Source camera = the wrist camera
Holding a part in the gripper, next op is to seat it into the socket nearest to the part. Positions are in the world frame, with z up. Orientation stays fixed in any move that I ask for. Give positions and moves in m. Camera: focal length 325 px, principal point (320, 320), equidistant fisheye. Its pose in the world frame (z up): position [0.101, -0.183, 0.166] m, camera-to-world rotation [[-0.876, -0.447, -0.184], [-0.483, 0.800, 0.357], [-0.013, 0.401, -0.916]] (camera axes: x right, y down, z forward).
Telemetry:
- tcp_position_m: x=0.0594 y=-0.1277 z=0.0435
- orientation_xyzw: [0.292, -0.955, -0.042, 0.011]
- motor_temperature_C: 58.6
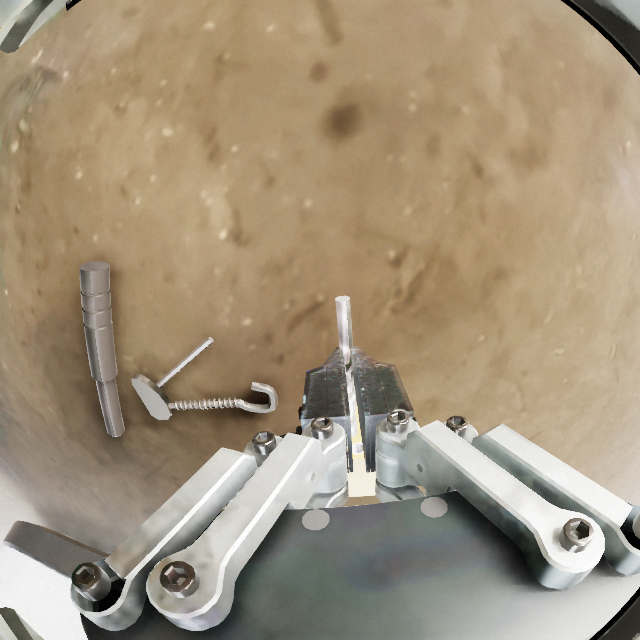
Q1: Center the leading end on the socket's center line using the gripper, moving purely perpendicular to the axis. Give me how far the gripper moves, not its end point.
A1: x=-0.0008 y=-0.0007 z=-0.0051
